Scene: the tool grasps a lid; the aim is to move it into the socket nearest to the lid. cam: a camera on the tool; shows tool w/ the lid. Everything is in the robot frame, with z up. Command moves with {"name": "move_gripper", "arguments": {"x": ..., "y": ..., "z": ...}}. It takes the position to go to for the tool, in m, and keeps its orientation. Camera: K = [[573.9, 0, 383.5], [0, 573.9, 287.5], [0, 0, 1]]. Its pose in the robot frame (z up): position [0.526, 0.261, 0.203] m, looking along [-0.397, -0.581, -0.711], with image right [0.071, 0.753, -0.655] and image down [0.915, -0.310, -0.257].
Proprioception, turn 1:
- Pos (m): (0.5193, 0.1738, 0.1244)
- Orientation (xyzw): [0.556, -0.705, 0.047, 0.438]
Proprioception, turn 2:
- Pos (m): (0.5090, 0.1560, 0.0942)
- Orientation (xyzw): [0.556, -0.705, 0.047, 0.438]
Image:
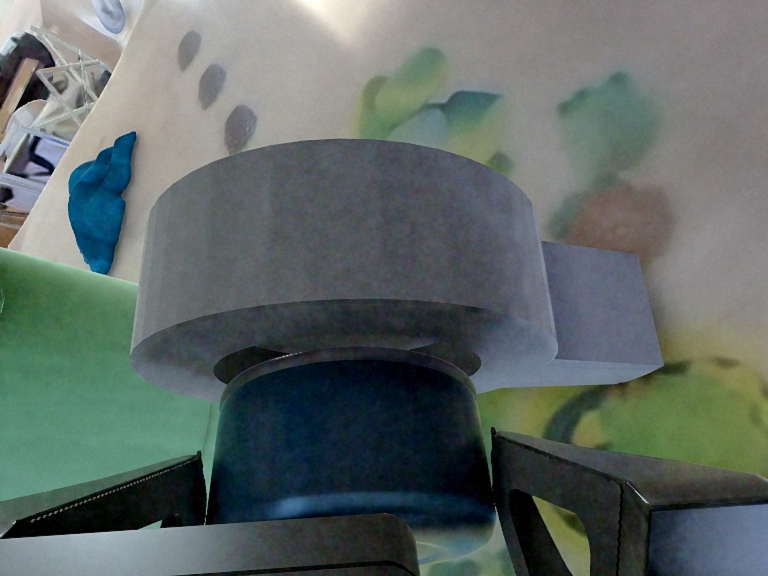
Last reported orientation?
[0.556, -0.705, 0.047, 0.438]
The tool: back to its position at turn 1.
{"name": "move_gripper", "arguments": {"x": 0.5193, "y": 0.1738, "z": 0.1244}}
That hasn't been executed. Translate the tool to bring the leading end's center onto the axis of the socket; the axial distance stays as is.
{"name": "move_gripper", "arguments": {"x": 0.5090, "y": 0.1555, "z": 0.0937}}
